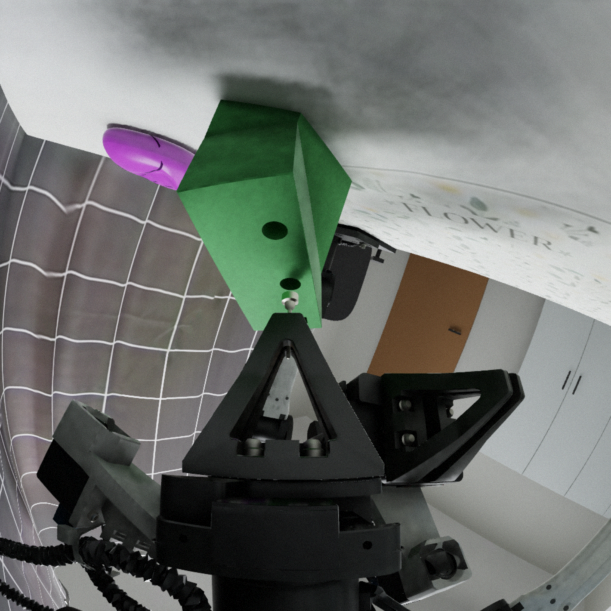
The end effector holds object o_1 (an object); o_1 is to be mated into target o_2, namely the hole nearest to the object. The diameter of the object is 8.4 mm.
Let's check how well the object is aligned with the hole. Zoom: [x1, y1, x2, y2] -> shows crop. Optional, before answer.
[240, 250, 340, 350]
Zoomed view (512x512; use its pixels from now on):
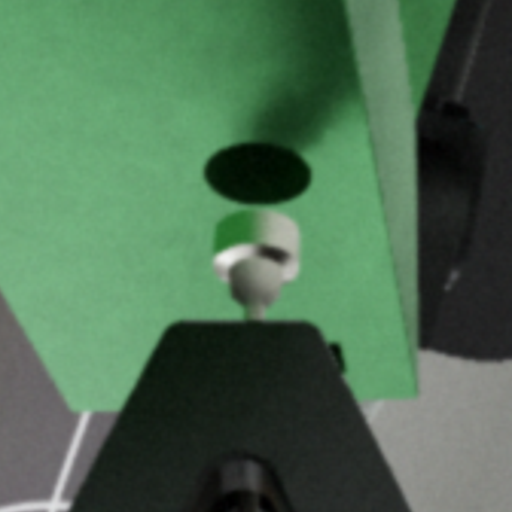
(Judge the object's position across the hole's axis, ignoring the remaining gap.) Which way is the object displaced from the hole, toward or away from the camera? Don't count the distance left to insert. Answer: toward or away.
toward
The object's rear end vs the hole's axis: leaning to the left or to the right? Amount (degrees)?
right, 1°
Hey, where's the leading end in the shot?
[257, 233]
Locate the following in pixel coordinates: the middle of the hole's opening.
[257, 174]
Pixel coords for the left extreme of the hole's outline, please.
[203, 172]
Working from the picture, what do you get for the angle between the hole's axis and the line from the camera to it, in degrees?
55°
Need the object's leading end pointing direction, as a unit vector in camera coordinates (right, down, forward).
[0.00, -0.85, 0.52]
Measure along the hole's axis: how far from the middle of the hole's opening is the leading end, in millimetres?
8 mm
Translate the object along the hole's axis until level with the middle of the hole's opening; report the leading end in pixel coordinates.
[260, 166]
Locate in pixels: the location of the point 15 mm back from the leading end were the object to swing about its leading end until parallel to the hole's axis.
[250, 366]
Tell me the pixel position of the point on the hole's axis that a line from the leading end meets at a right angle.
[254, 241]
